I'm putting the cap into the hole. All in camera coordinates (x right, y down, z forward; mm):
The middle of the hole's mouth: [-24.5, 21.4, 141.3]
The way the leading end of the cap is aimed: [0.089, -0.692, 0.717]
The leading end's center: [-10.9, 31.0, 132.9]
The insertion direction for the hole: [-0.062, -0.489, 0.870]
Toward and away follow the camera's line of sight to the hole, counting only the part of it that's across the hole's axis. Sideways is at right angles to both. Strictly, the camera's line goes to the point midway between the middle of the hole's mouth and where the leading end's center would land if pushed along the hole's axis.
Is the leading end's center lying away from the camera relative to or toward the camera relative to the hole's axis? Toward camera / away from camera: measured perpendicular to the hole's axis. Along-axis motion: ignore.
Away
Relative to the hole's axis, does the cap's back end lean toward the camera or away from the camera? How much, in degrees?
Away, 16°
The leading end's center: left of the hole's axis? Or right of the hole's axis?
Right
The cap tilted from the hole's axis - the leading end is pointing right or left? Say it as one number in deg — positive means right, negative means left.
+7
